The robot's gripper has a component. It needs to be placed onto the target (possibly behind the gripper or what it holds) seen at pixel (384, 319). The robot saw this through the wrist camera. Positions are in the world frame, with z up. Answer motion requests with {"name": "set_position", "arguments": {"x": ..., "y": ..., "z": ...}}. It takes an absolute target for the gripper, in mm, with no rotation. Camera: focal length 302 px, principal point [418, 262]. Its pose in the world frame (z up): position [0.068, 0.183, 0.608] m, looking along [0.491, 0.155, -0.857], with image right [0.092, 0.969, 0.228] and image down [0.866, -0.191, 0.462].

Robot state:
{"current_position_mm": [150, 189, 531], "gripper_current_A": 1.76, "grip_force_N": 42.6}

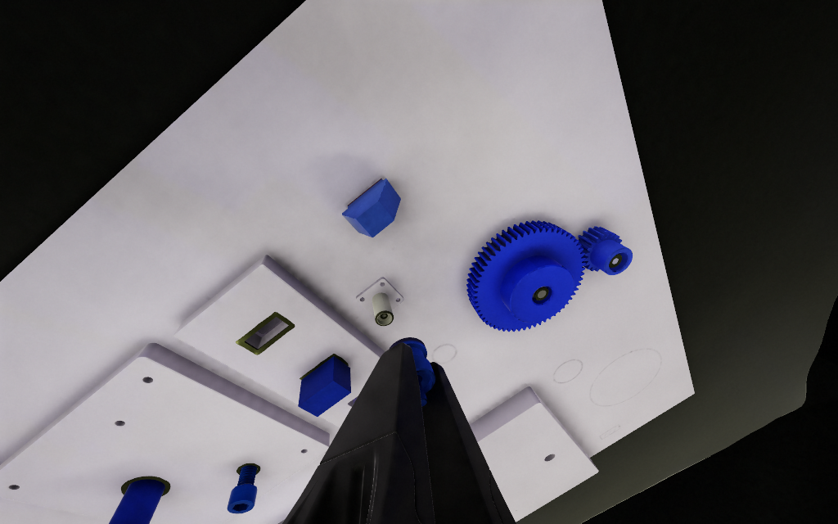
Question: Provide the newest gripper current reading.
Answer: 1.76 A
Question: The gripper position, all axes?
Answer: [150, 189, 531]
